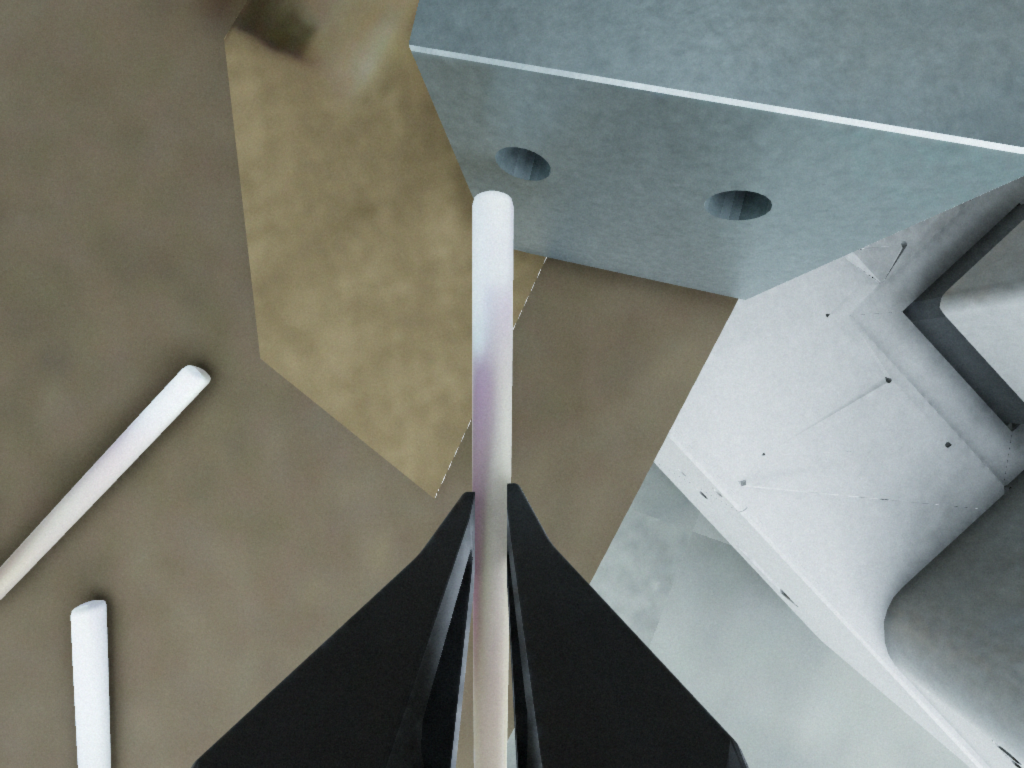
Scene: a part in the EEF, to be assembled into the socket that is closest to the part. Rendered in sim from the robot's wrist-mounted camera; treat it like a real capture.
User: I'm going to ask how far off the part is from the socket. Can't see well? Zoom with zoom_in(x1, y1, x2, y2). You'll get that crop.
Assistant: zoom_in(350, 70, 610, 330)
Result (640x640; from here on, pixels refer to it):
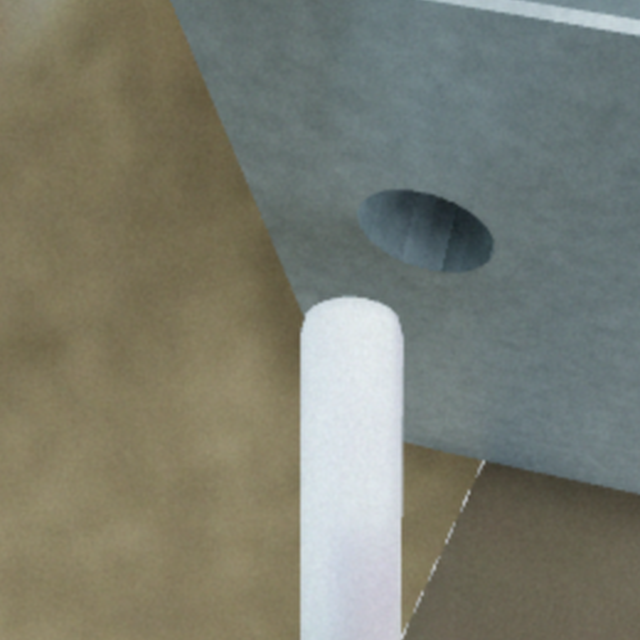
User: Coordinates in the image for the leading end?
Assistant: [351, 315]
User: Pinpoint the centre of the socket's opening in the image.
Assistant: [425, 233]
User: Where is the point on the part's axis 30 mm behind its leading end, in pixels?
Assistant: [350, 566]
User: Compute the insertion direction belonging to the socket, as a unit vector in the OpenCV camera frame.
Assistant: [0.24, -0.97, -0.02]
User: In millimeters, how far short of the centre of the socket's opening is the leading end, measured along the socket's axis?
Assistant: 10.4 mm
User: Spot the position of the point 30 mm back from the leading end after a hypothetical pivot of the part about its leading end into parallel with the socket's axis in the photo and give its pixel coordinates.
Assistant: [291, 562]
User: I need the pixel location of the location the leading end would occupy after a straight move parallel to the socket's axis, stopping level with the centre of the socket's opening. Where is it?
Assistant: [373, 229]
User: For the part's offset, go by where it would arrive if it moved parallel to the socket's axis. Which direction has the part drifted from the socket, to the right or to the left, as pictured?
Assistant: It has drifted to the left.
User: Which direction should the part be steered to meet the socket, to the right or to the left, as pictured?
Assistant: It should be steered to the right.
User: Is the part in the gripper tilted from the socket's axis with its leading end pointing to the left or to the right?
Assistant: left
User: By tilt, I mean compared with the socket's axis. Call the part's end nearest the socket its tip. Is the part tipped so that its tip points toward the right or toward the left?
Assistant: Its tip points toward the left.
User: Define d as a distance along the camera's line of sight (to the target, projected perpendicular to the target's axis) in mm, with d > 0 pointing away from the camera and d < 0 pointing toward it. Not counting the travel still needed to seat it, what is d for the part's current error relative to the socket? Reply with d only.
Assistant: 2.8
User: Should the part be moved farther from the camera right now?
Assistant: No
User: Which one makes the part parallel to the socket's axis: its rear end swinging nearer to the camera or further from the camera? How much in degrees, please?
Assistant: further, 5°
